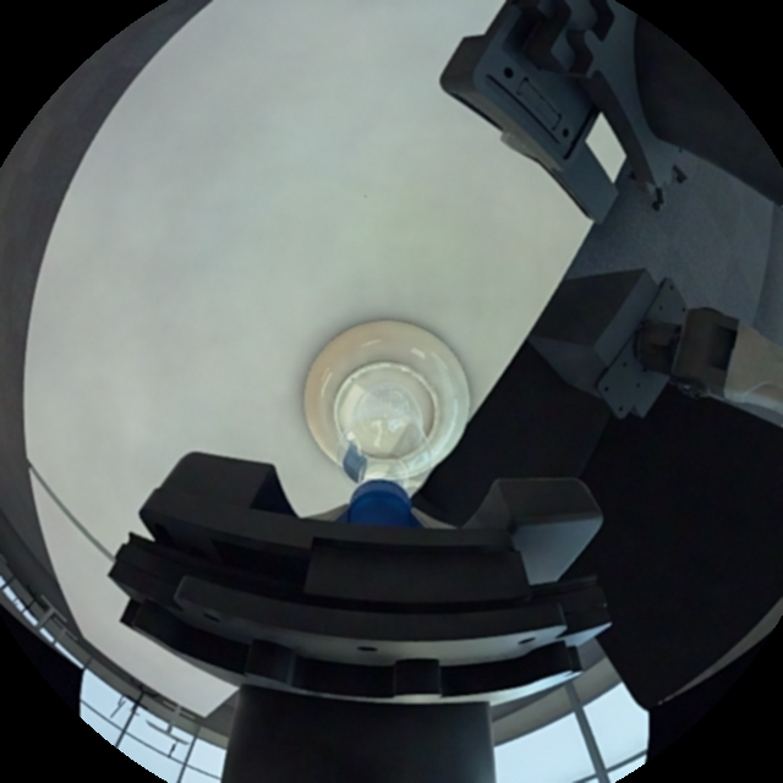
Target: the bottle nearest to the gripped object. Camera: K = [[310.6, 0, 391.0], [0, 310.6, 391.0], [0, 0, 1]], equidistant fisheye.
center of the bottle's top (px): (381, 491)
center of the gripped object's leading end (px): (380, 506)
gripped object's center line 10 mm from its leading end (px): (379, 515)
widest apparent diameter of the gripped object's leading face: 61 px
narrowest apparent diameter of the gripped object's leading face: 53 px
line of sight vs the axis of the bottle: 32°
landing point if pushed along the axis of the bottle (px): (381, 495)
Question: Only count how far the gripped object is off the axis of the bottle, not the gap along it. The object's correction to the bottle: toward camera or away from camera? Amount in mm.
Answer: Toward camera, 2.2 mm.
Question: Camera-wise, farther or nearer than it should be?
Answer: Farther
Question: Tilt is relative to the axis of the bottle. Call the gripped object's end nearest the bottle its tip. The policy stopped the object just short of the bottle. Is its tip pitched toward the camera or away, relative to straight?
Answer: Its tip is pitched away from the camera.
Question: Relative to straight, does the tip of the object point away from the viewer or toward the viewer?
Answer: away
